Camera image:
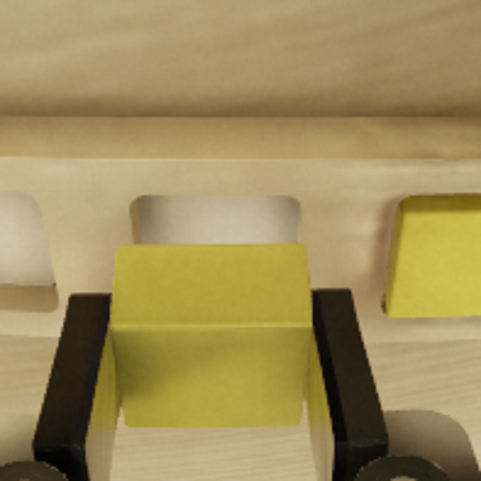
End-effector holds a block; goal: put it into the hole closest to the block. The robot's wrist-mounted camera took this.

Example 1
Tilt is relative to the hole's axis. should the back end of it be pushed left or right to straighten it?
left
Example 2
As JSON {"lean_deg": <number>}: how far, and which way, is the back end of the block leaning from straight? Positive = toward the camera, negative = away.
{"lean_deg": -3}
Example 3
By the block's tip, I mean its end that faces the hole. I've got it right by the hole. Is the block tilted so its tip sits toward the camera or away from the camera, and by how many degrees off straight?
Tip toward the camera, 3°
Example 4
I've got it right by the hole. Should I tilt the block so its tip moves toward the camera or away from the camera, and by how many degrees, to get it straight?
Tip away from the camera, 3°
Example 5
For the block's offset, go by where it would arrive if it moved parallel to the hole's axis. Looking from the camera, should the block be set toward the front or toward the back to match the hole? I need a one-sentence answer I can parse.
It should be set toward the back.
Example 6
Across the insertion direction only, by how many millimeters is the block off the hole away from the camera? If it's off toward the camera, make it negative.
-14 mm
